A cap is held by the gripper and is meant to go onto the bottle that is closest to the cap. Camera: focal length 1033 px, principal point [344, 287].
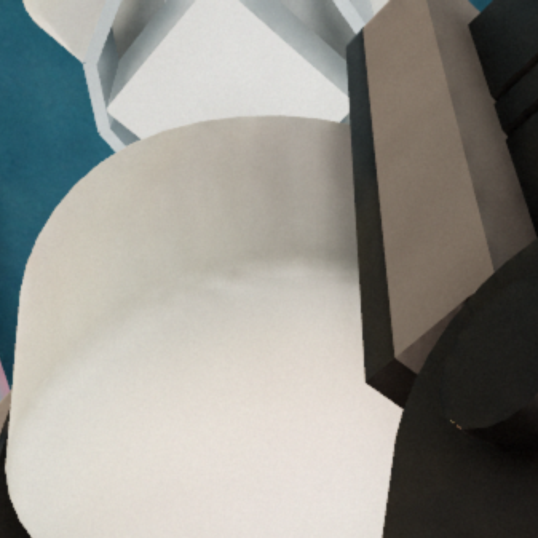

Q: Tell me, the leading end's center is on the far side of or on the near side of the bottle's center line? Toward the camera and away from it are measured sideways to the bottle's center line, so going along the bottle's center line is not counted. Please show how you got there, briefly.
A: Leading end at [274, 322], bottle at [234, 91]
Gap along the axis ≈ 44.5 mm
Pushed straight on, it lands at [282, 63]
Its miss has a component of 31.9 px to the near side
Scale that way ≈ 8.59 px/mm
Offset = 31.9 / 8.59 = 3.7 mm
Final answer: Near side

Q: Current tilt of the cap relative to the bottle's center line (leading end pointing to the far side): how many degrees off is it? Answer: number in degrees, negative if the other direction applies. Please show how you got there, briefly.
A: If it were straight, the cap would be seen about 38° from end-on
It's seen about 45° from end-on
Its tail end leans 45 - 38 = 7° to the far side, so its leading end points to the near side
Final answer: -7

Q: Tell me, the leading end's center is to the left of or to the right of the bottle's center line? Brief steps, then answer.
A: Leading end at [274, 322], bottle at [234, 91]
Gap along the axis ≈ 44.5 mm
Pushed straight on, it lands at [282, 63]
Its miss has a component of 45.3 px right
Scale that way ≈ 9.35 px/mm
Offset = 45.3 / 9.35 = 4.8 mm
Final answer: Right

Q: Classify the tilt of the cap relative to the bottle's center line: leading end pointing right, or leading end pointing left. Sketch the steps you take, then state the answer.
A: Leading end at [274, 322]
10 mm back along its center line: [288, 430]
If it were straight, that would be at [271, 418]
The difference has a component of 18.9 px right
At about 15.47 px/mm, that's 18.9 / 15.47 = 1.2 mm
Its tail end leans asin(1.2 / 10) = 7° that way, so its leading end points left
Final answer: Left
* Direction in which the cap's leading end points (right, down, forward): [-0.14, -0.68, 0.72]
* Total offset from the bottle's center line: 6.1 mm
